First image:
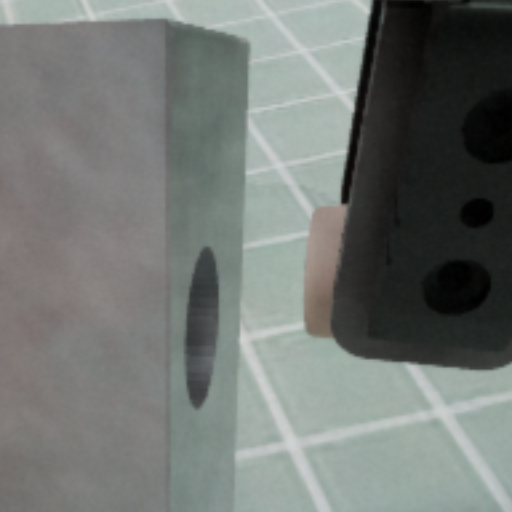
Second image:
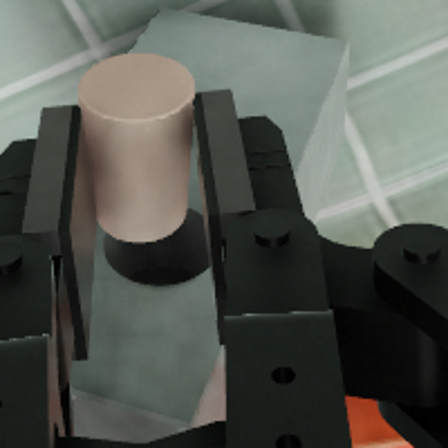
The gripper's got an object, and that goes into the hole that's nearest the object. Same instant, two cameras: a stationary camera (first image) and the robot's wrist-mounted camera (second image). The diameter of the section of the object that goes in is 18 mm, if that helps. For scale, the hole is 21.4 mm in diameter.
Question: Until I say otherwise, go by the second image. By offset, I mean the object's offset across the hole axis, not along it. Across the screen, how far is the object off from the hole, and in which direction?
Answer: 3 mm to the left

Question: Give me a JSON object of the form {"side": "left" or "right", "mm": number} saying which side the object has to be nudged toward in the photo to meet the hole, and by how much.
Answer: {"side": "right", "mm": 3}

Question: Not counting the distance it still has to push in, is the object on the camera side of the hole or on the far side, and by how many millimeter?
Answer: On the camera side, 7 mm.

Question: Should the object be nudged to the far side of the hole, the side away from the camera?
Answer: Yes

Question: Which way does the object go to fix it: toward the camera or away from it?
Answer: Away from the camera, 7 mm.
